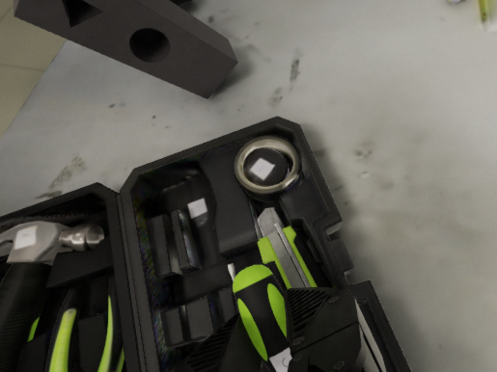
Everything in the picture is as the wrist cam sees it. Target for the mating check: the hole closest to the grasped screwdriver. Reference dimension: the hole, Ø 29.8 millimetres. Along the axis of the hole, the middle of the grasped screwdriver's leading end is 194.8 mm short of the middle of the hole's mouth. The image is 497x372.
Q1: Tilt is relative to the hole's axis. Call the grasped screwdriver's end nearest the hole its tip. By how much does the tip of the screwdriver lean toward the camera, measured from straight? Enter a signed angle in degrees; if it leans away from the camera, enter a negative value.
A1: 10°

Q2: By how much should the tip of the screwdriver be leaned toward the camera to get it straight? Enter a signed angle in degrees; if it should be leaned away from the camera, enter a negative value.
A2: -10°

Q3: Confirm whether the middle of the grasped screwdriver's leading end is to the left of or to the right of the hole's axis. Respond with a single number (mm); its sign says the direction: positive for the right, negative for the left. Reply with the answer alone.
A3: 16

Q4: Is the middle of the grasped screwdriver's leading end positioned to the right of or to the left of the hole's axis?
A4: right

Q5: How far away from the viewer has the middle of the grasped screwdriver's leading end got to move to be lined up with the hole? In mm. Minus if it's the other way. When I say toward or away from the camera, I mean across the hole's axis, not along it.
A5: 2

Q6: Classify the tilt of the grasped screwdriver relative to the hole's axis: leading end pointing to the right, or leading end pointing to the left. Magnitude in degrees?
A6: 5 degrees left

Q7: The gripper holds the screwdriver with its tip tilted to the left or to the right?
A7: The tip is tilted to the left.

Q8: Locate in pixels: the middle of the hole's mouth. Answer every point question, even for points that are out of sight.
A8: (150, 46)

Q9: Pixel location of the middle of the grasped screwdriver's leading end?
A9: (246, 267)

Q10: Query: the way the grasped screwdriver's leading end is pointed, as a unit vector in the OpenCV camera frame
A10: [-0.43, -0.89, 0.17]

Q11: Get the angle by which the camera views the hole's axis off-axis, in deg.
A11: 36

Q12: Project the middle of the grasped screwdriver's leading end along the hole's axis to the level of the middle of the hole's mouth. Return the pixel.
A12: (170, 40)

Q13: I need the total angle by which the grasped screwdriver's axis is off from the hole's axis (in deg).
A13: 12
